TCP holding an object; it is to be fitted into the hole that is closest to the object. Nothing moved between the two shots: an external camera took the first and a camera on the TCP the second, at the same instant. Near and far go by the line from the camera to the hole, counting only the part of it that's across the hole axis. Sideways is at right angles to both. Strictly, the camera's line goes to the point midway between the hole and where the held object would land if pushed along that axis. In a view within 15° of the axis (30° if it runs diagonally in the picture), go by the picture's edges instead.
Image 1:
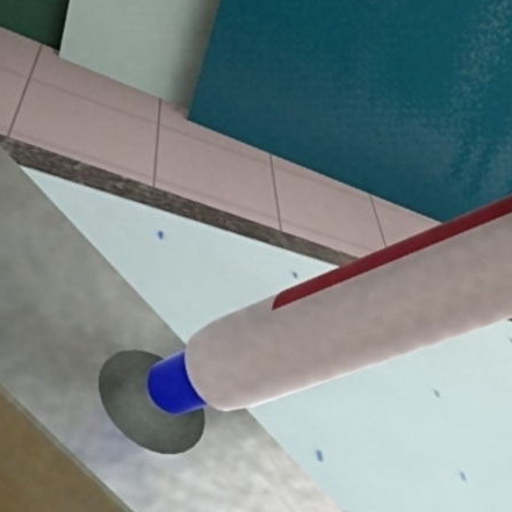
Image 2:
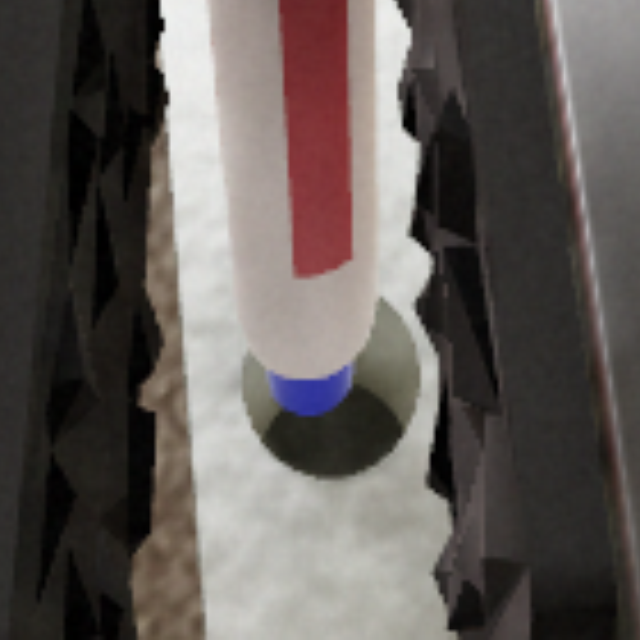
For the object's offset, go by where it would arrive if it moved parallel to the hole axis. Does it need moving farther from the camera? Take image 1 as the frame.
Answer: No.
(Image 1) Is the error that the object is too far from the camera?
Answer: Yes
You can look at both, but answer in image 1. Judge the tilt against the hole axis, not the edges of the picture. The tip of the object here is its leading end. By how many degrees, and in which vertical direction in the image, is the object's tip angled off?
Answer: 14° up
